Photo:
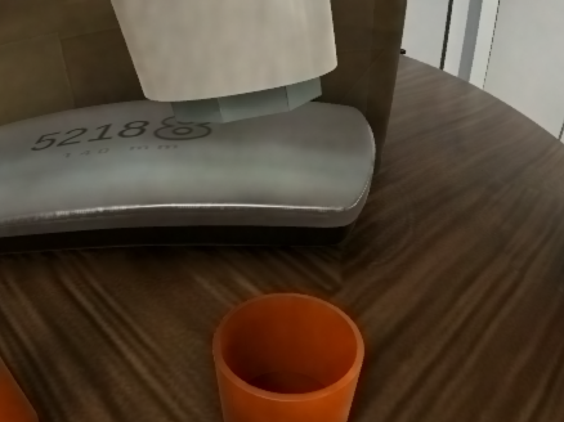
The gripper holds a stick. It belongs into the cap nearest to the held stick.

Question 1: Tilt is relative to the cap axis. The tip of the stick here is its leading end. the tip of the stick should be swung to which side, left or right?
left
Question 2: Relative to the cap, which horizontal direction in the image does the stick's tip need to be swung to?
Left
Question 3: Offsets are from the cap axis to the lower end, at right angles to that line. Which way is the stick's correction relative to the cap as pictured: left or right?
Right
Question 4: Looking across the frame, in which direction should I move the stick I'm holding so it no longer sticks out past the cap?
To the right.
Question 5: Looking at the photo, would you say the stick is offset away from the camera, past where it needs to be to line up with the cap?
Yes
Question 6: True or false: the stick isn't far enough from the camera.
False
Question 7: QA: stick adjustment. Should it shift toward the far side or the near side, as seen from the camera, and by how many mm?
Near side, 5.0 mm
